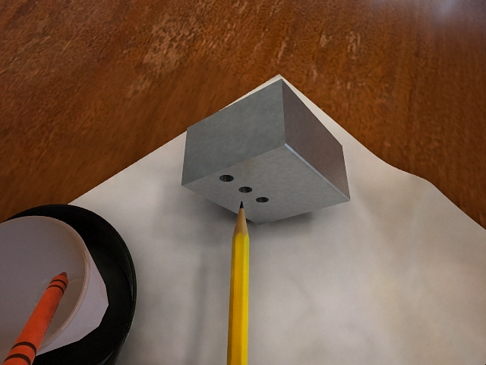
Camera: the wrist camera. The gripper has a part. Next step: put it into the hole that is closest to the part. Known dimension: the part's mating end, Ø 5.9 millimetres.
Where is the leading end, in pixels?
[241, 201]
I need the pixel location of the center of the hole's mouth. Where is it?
[245, 189]
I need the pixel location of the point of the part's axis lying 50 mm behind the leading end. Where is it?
[238, 308]
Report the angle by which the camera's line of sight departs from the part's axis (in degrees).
61 degrees
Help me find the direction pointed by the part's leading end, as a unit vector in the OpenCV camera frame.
[0.03, -0.85, 0.53]
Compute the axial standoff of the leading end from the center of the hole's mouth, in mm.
6.3 mm
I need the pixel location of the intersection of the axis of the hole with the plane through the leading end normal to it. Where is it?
[245, 201]
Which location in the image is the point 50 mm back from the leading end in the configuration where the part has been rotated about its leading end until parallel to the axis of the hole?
[240, 310]
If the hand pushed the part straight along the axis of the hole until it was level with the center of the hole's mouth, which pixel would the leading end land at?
[241, 189]
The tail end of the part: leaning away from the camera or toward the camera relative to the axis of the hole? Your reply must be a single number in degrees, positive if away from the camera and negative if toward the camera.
-4
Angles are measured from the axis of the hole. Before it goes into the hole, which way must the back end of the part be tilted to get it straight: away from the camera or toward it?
The back end must be tilted 4° away from the camera.
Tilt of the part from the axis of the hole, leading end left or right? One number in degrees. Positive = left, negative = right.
-1
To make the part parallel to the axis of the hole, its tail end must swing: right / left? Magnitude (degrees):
right, 1 degree
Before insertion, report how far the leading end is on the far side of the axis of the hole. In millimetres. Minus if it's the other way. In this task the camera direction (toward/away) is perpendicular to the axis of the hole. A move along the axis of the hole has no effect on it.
-0.2
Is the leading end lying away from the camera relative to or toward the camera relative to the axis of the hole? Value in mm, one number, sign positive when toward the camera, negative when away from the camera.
0.2
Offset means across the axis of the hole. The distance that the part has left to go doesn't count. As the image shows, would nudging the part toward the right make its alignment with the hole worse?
No
